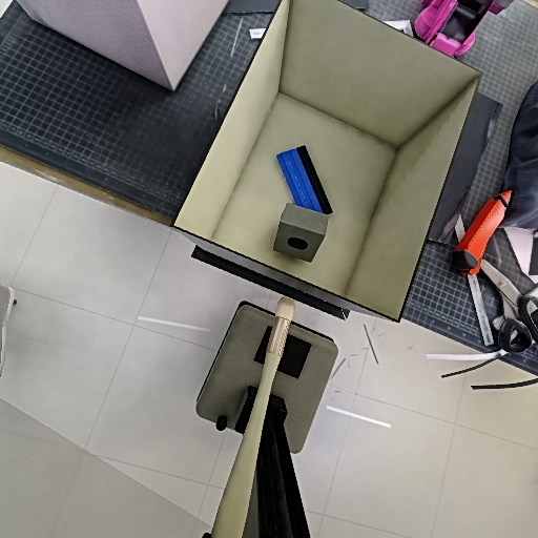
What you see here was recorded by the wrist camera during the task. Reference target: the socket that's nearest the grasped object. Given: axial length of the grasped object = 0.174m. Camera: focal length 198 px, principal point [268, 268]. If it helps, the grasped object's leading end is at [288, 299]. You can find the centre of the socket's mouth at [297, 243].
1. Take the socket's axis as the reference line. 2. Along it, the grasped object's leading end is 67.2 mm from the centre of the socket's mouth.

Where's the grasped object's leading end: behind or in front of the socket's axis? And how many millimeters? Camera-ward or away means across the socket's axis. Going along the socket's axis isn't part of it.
Behind, 2.6 mm
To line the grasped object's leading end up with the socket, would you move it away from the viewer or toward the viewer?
Toward
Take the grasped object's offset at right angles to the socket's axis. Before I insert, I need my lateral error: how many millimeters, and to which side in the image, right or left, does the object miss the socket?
5.3 mm, right
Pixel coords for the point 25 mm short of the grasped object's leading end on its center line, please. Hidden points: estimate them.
[281, 325]
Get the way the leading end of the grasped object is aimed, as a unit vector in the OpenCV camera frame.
[0.28, -0.74, 0.61]
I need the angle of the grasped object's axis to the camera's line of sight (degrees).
59 degrees
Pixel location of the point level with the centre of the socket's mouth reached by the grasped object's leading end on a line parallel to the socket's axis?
[301, 246]
